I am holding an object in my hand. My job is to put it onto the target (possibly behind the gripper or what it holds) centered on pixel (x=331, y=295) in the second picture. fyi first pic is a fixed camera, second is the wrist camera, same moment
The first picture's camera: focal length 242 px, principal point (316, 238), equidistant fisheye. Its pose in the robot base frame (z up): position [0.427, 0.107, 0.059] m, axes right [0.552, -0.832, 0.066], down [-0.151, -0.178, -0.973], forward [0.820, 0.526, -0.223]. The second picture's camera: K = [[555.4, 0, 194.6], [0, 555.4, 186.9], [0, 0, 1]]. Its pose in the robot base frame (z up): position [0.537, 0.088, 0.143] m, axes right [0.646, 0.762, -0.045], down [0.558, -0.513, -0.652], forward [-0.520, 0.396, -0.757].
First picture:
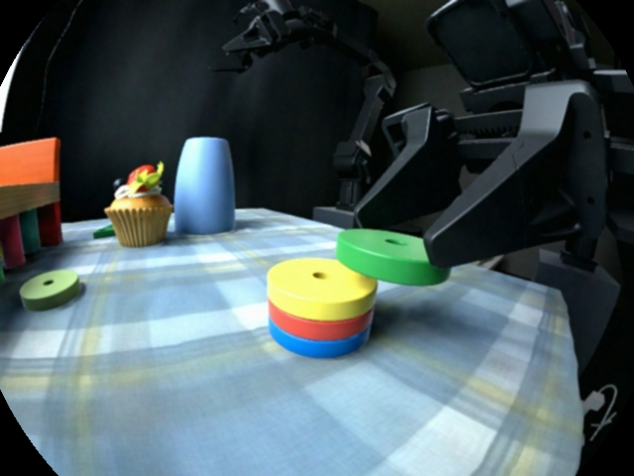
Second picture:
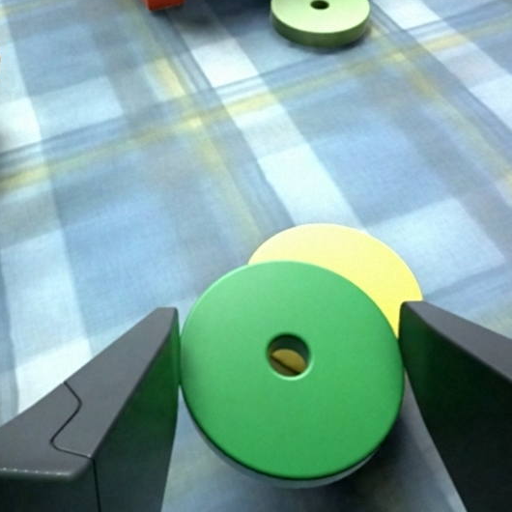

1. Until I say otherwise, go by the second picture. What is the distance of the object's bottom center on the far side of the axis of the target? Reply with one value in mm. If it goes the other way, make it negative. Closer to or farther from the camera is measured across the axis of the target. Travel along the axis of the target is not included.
-25.0
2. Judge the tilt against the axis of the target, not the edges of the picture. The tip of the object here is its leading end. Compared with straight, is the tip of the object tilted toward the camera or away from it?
The tip is tilted 3° away from the camera.
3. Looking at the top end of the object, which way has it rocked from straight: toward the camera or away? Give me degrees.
Toward the camera, 3°
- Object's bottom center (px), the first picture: (392, 262)
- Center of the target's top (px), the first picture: (323, 275)
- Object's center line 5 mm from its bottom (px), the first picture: (395, 249)
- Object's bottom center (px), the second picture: (285, 369)
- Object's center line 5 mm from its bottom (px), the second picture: (287, 360)
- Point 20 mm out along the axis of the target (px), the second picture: (344, 247)
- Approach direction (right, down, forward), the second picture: [0.05, 0.65, 0.76]
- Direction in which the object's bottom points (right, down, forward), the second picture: [0.06, 0.62, 0.79]
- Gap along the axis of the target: 8.8 mm
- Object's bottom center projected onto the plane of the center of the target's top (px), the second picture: (282, 386)
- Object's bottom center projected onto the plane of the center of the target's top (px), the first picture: (388, 284)
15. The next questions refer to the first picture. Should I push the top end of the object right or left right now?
Left
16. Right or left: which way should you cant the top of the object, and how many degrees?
Left, 3 degrees
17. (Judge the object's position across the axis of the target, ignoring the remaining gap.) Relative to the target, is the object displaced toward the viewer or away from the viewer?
Toward the viewer
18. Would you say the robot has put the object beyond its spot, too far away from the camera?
No
